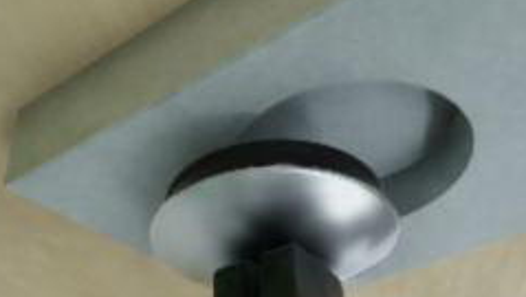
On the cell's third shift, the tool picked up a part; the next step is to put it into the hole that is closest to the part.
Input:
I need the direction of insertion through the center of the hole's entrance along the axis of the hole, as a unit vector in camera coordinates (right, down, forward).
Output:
[-0.10, -0.88, 0.47]
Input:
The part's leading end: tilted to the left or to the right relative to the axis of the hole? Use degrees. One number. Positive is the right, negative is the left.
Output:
0.9
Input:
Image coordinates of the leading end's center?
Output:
(276, 208)
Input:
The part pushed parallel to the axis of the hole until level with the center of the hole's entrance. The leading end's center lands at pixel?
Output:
(273, 172)
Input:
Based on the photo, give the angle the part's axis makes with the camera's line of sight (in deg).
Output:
56.9°
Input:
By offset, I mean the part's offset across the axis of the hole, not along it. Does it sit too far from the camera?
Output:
No.
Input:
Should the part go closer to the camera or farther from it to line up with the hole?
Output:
Farther
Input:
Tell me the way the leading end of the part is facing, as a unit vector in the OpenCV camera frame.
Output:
[-0.08, -0.87, 0.48]
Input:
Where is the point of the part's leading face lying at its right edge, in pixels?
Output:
(383, 198)
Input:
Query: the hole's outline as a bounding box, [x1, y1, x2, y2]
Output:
[229, 79, 474, 229]
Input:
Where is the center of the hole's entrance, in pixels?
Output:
(351, 168)
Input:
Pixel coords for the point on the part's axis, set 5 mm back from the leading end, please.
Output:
(277, 228)
